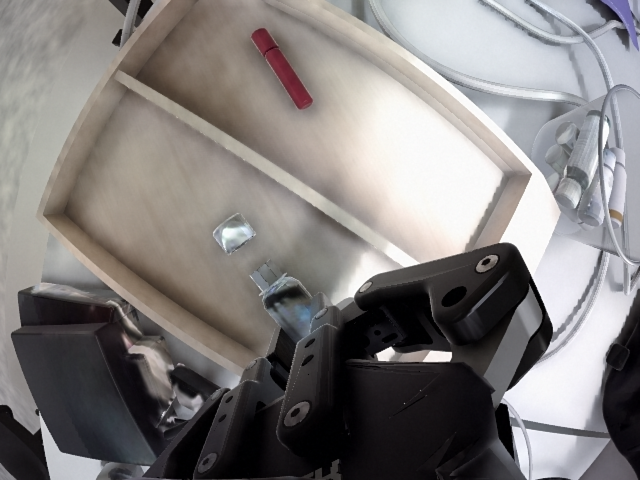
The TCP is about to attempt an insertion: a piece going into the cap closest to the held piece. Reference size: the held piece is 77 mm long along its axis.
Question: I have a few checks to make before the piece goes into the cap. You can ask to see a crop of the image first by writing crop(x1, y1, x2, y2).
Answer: crop(210, 180, 360, 330)
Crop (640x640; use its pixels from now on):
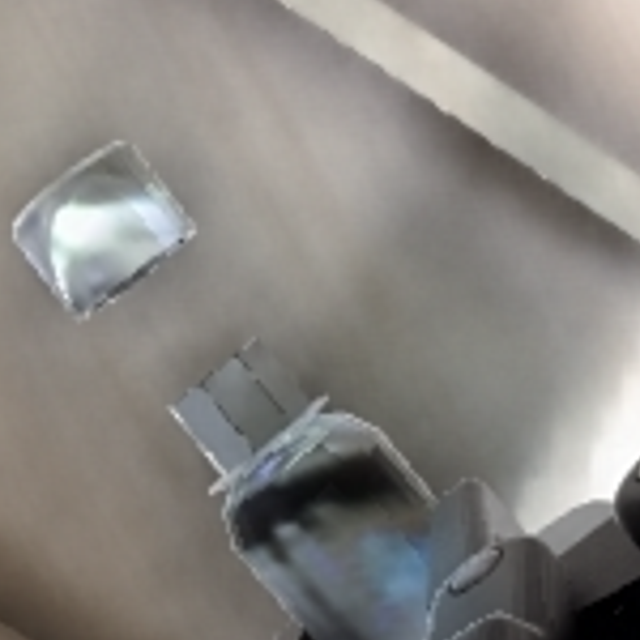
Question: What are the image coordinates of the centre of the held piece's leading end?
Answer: (212, 372)
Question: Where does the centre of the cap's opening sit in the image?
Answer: (137, 275)
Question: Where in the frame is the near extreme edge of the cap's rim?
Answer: (134, 271)
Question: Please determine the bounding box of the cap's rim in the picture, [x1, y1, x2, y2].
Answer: [86, 235, 187, 315]
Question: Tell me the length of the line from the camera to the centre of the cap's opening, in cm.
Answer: 14.9 cm
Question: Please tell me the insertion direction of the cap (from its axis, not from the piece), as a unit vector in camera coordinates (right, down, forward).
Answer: [-0.61, -0.79, -0.08]
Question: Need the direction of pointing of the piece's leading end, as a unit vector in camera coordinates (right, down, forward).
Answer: [-0.62, -0.78, -0.06]
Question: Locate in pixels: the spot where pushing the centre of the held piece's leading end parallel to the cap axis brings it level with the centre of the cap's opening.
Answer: (136, 274)
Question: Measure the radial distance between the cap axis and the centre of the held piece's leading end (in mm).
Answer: 2.0 mm
